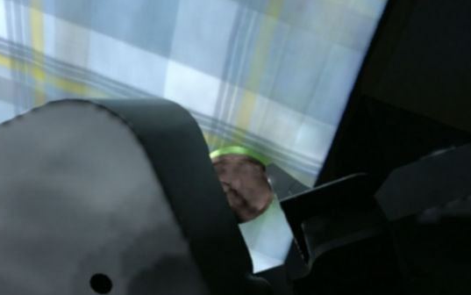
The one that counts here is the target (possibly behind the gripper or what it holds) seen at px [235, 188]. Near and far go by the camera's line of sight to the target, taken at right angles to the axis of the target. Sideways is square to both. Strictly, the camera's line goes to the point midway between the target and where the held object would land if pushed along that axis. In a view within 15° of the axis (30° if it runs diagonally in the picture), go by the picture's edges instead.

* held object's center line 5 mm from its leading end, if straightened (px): (229, 192)
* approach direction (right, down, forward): [0.18, -0.51, 0.84]
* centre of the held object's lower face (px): (232, 187)
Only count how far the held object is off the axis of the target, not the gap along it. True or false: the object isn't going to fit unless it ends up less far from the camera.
False
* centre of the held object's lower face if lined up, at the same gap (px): (232, 194)
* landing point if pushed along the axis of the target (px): (234, 181)
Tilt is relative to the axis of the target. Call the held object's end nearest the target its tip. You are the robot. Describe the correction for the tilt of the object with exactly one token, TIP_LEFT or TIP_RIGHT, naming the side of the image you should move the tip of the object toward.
TIP_RIGHT
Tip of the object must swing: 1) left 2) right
2
